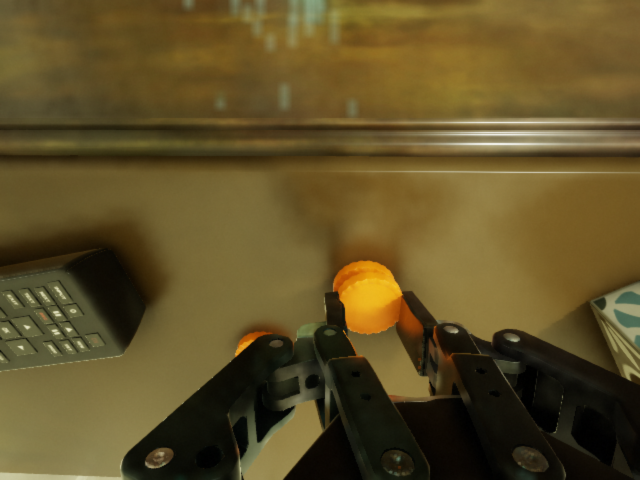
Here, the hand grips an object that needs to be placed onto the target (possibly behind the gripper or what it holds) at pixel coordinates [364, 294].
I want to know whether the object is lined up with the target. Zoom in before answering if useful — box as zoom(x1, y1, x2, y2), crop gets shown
zoom(300, 210, 430, 340)
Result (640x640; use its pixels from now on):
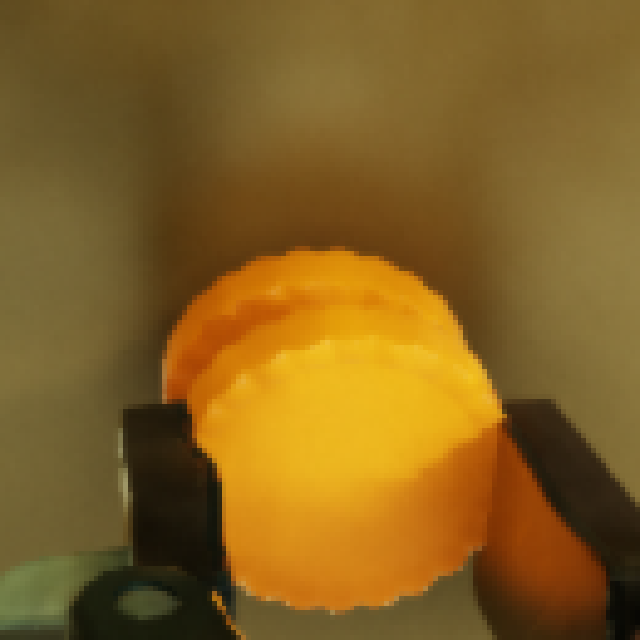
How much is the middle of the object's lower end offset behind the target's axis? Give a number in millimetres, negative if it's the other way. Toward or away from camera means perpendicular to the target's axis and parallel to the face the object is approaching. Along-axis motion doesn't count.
-2.2
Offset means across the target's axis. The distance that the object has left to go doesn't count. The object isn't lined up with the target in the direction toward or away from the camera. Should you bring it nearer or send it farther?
Farther
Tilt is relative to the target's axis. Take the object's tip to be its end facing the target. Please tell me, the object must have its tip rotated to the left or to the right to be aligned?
To the right.
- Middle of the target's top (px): [319, 414]
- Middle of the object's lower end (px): [336, 440]
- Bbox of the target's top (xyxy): [165, 283, 478, 533]
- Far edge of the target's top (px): [333, 534]
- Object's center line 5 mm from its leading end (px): [344, 472]
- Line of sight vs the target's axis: 38 degrees
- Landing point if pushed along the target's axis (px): [330, 396]
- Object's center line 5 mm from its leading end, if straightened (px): [340, 473]
